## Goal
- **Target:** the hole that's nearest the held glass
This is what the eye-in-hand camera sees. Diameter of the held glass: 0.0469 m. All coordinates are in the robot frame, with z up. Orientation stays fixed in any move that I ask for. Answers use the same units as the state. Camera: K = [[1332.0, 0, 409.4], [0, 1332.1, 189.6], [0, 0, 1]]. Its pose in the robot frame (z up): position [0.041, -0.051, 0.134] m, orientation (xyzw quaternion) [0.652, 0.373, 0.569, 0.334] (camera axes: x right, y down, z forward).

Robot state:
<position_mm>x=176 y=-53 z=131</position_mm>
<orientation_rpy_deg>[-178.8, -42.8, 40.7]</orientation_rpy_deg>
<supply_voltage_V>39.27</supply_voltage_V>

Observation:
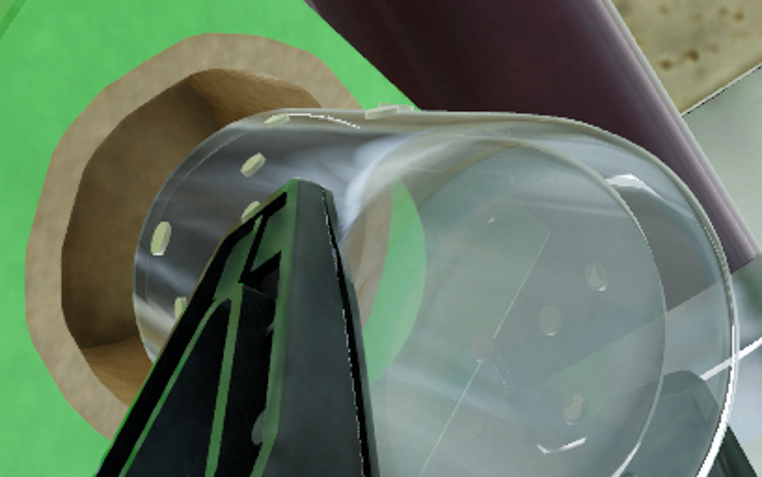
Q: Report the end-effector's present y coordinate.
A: -53 mm
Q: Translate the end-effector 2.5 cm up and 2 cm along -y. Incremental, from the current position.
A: x=0 y=-20 z=25
